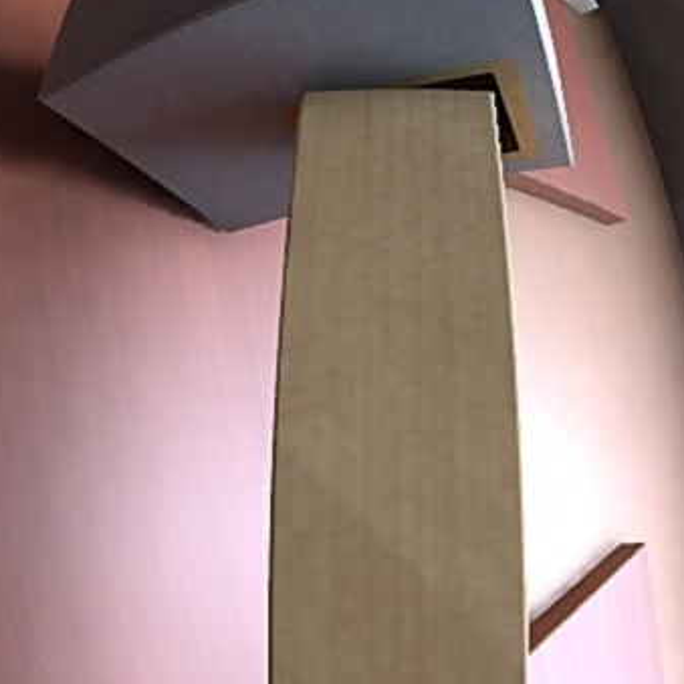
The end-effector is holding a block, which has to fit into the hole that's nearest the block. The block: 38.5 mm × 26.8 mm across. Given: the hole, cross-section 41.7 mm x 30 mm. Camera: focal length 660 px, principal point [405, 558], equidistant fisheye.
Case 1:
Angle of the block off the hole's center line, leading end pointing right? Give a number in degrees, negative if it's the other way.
1

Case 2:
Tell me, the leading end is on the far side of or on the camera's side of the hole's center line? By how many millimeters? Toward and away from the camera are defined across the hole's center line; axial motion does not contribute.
4.6 mm to the camera's side

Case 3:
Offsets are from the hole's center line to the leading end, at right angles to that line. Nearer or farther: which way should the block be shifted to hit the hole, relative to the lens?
Farther

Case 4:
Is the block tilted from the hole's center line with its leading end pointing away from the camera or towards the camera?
away

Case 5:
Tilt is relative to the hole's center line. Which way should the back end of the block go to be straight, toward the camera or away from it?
Away from the camera, by 6°.

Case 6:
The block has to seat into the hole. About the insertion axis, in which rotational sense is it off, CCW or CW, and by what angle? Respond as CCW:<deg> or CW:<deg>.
CW:20
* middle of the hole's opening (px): [416, 130]
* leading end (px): [396, 130]
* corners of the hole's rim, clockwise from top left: [301, 115], [493, 71], [520, 151], [355, 181]
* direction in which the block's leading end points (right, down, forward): [-0.01, -0.99, 0.12]
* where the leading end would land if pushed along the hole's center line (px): [396, 118]
